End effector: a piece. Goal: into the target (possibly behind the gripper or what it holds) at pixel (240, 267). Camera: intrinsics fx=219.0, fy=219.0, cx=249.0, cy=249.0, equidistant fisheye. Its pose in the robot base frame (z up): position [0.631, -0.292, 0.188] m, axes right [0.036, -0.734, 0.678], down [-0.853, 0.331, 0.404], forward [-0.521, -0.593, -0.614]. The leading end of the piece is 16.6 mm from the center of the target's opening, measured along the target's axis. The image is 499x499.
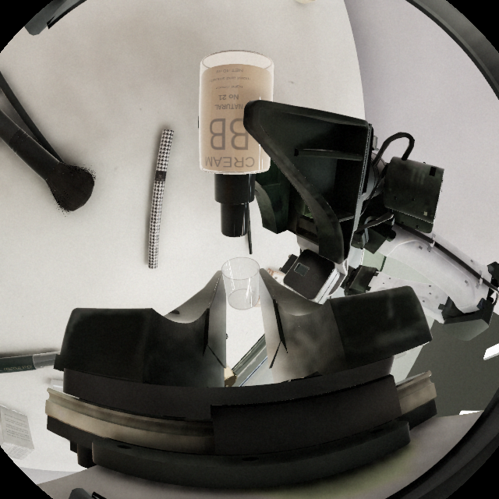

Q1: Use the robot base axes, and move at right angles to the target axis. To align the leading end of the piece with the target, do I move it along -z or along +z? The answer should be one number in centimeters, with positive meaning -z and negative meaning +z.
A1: -1.14

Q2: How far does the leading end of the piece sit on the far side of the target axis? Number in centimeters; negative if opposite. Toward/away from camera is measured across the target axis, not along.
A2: 1.30

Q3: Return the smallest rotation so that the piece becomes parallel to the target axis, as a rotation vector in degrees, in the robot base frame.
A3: [0, 1, 5]

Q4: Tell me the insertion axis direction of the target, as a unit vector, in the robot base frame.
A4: [-1.00, -0.06, 0.05]

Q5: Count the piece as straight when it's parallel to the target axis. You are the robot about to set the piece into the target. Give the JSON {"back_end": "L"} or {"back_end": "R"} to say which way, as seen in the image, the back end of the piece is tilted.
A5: {"back_end": "R"}

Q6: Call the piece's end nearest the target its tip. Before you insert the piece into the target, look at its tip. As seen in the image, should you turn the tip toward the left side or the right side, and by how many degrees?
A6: The right side, 4 degrees

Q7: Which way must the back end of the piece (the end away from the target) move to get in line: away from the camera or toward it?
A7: Toward it

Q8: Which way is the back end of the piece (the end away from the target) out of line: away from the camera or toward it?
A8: Away from the camera

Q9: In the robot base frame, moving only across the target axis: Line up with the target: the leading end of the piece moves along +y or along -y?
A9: +y

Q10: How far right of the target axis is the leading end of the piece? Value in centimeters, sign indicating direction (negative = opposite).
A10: -0.18

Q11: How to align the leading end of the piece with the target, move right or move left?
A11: right

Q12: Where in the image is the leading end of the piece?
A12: (234, 232)

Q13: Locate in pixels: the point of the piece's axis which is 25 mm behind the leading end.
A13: (234, 191)

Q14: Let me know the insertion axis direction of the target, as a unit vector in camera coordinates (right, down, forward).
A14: [0.04, 0.85, 0.53]

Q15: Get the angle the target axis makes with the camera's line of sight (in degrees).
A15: 54

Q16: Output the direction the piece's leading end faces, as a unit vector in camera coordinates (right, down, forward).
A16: [-0.03, 0.87, 0.49]

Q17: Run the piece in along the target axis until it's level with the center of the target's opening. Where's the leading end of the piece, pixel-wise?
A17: (236, 255)

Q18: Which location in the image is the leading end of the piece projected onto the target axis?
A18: (238, 243)
